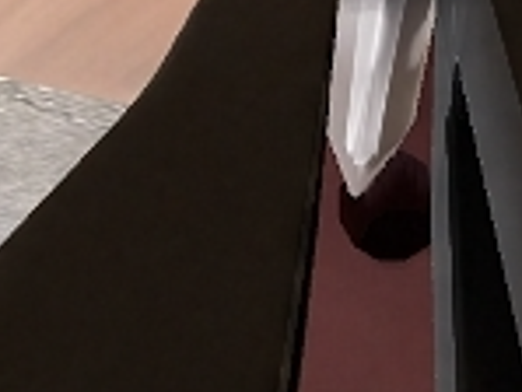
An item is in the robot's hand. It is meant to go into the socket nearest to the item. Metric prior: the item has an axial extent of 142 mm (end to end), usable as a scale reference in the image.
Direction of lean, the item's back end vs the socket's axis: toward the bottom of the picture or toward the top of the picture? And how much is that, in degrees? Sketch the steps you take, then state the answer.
Leading end at (355, 191)
20 mm back along its center line: (370, 81)
If it were straight, that would be at (333, 128)
The difference has a component of 47.6 px toward the top of the picture
At about 12.88 px/mm, that's 47.6 / 12.88 = 3.7 mm
Its back end leans asin(3.7 / 20) = 11° that way, so its leading end points toward the bottom of the picture
Answer: 11 degrees up
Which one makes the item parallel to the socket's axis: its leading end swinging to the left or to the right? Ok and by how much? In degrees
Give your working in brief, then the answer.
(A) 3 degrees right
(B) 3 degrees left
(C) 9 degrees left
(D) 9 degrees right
Leading end at (355, 191)
20 mm back along its center line: (370, 81)
If it were straight, that would be at (333, 128)
The difference has a component of 38.3 px to the right
At about 12.48 px/mm, that's 38.3 / 12.48 = 3.1 mm
Its back end leans asin(3.1 / 20) = 9° that way, so its leading end points to the left
Answer: D
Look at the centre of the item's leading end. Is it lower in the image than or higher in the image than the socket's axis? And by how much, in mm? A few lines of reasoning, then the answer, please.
Leading end at (355, 191), socket at (389, 203)
Gap along the axis ≈ 15.3 mm
Pushed straight in, it lands at (368, 229)
Its miss has a component of 25.3 px toward the bottom of the picture
Scale that way ≈ 10.85 px/mm
Offset = 25.3 / 10.85 = 2.3 mm
Answer: 2.3 mm lower
